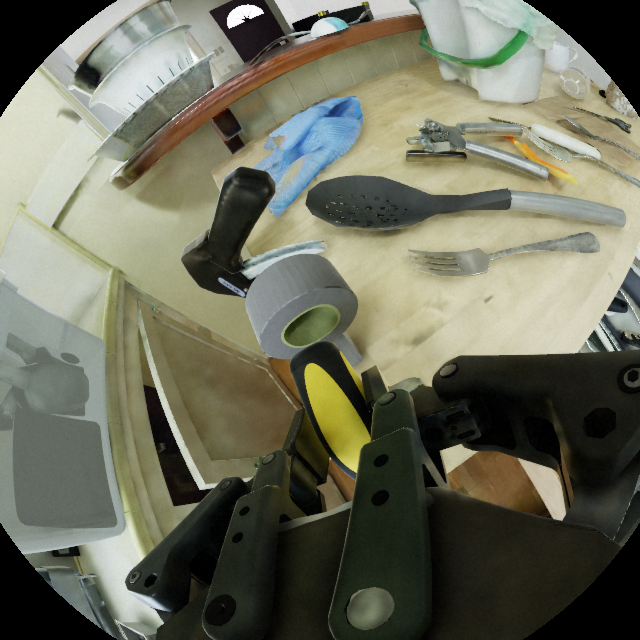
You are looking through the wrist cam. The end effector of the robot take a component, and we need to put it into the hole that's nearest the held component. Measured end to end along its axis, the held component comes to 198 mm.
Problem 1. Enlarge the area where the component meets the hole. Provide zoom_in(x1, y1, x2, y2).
zoom_in(140, 280, 370, 510)
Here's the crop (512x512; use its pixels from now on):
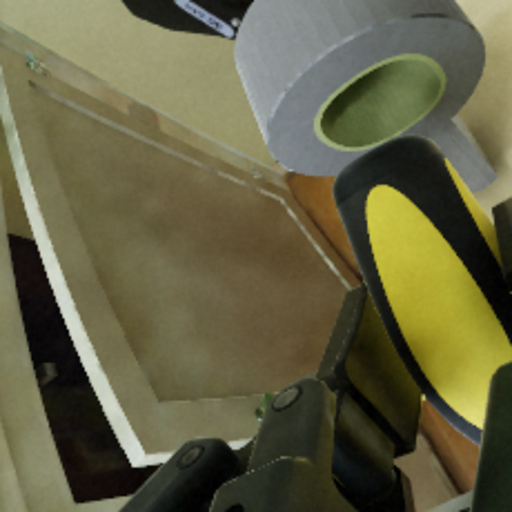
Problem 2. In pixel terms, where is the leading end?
(375, 151)
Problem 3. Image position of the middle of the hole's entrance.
(382, 106)
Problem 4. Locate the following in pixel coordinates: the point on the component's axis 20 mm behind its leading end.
(422, 239)
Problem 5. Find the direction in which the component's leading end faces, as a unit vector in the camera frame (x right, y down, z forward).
[-0.46, -0.84, 0.28]
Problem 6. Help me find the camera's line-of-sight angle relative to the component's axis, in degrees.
78°
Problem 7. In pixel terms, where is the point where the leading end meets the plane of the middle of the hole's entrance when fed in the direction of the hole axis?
(351, 105)
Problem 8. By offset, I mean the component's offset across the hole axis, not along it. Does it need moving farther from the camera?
Yes.
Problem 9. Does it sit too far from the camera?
No.
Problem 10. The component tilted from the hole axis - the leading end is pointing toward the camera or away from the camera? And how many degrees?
toward, 16°
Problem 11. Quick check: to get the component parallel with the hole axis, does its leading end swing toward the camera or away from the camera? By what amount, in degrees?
away, 16°
